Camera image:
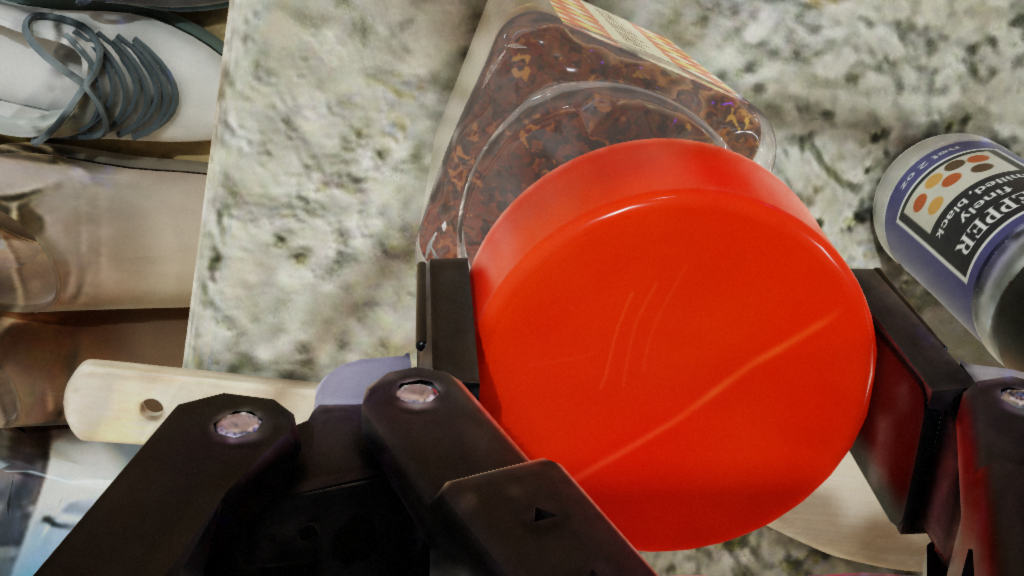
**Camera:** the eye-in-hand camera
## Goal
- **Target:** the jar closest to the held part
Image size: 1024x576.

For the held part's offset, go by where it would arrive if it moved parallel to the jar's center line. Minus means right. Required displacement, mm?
2.3 mm

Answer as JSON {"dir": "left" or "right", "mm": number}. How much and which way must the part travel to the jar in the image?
{"dir": "left", "mm": 2.3}

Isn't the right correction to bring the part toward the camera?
Yes

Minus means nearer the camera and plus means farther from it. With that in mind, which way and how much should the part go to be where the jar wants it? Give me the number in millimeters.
-3.9 mm

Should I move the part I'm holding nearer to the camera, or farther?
I should move it nearer.

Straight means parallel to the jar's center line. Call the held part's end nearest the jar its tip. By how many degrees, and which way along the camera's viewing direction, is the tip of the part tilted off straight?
5° toward the camera

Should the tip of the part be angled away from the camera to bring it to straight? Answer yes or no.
yes

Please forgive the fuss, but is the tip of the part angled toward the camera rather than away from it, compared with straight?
Yes
